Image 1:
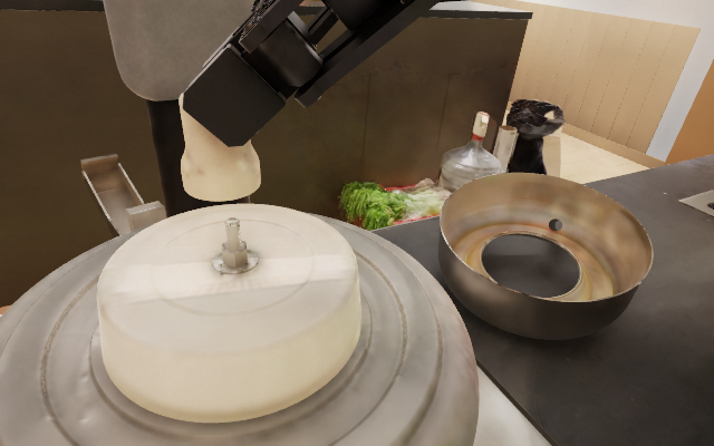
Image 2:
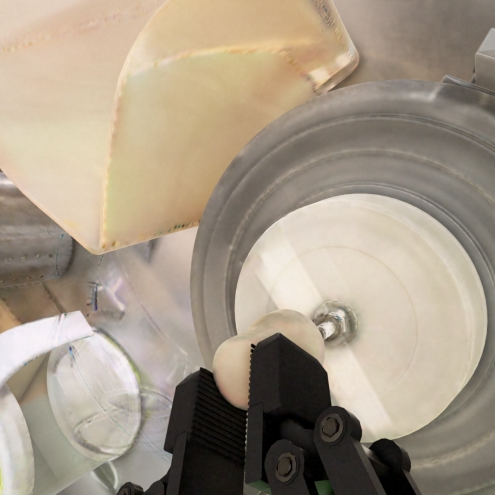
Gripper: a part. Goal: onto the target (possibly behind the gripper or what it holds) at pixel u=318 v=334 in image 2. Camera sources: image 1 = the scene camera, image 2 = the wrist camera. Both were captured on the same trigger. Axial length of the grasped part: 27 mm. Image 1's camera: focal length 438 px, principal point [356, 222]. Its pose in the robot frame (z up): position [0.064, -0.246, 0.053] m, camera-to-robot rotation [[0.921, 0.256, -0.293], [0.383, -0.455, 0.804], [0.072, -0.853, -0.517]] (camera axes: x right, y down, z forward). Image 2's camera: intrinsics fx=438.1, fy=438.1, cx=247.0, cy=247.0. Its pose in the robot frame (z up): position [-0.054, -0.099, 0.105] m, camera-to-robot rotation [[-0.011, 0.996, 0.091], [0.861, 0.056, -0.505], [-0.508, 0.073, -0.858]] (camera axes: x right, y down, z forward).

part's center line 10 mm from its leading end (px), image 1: [219, 153]
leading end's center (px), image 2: [289, 346]
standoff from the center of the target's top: 1.42 cm
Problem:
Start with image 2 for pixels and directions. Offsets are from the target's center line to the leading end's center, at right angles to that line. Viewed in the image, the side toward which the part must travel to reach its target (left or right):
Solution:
Right
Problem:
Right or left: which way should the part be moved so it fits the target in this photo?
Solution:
right
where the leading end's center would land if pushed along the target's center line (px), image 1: [227, 225]
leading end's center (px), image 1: [223, 184]
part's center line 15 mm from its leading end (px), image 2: [264, 361]
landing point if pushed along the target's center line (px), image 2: [308, 334]
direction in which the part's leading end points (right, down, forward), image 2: [0.51, -0.06, 0.86]
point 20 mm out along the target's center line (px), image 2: [291, 352]
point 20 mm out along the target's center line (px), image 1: [227, 162]
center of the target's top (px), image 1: [232, 220]
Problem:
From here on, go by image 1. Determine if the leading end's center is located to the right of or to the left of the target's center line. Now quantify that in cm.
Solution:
0.17 cm left
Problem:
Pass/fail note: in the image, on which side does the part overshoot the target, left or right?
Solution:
Left
